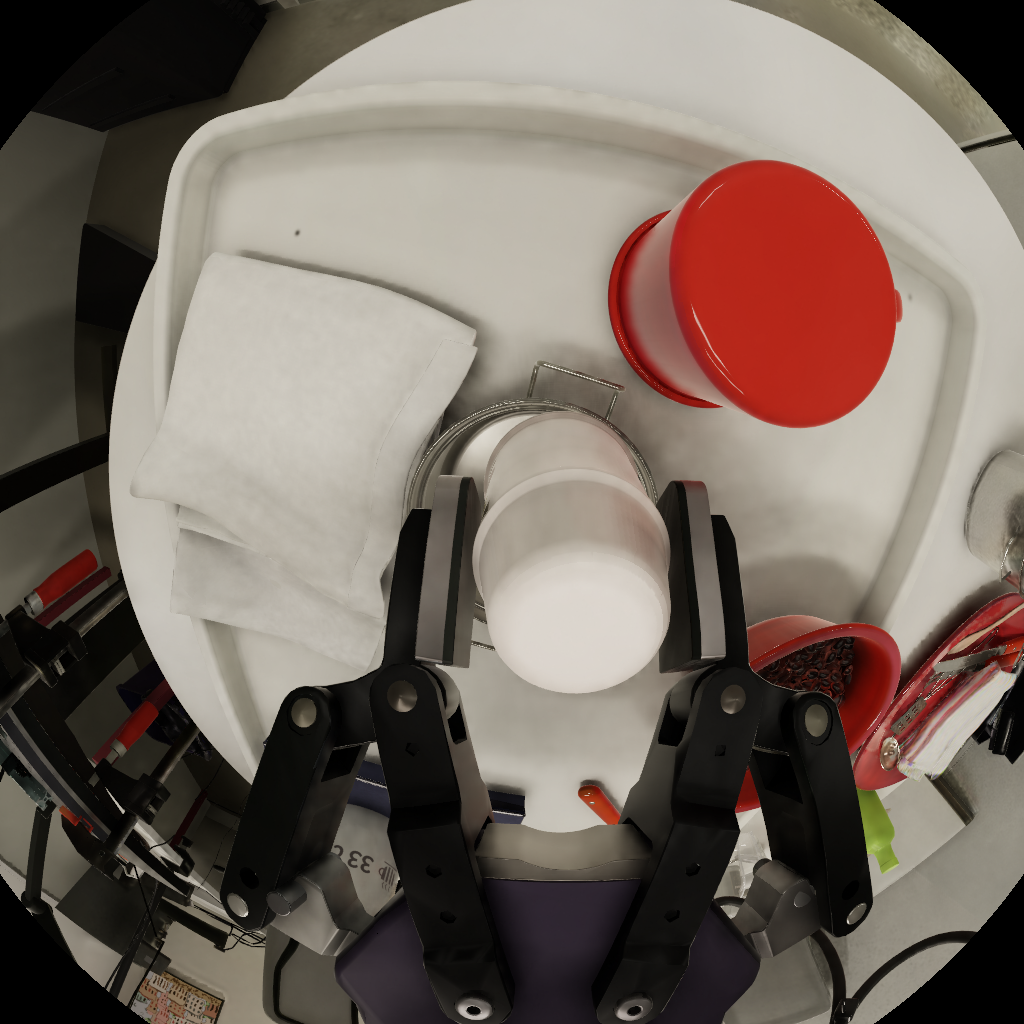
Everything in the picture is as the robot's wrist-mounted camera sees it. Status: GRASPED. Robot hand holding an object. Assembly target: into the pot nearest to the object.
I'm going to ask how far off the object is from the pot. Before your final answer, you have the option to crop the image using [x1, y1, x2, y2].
[170, 160, 750, 740]
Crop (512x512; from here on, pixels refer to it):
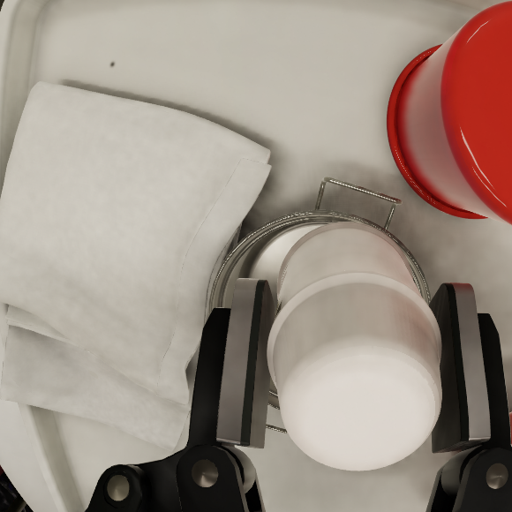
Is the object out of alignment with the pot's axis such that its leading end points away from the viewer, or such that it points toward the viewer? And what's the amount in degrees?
Away, 1°
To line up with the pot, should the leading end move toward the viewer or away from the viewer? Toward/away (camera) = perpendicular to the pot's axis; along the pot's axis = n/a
Away
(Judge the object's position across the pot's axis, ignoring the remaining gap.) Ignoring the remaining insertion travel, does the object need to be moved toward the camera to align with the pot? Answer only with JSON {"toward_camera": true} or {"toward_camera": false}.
{"toward_camera": false}
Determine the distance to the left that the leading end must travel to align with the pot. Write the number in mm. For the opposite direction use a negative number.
10.0
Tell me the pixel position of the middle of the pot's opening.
(320, 326)
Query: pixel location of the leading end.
(345, 289)
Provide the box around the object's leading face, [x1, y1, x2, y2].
[277, 221, 412, 349]
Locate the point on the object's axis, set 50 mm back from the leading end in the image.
(355, 360)
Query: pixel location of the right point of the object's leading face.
(412, 287)
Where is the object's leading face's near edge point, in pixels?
(343, 221)
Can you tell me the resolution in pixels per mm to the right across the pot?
2.3
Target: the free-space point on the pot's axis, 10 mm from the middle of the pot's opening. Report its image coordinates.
(319, 336)
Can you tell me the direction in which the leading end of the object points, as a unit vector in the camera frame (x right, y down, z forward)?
[0.06, -0.36, 0.93]
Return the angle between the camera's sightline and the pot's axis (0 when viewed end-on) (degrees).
24°
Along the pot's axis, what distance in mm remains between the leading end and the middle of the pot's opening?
28.0 mm
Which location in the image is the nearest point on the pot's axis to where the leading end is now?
(318, 357)
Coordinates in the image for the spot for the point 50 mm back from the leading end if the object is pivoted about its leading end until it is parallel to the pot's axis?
(356, 363)
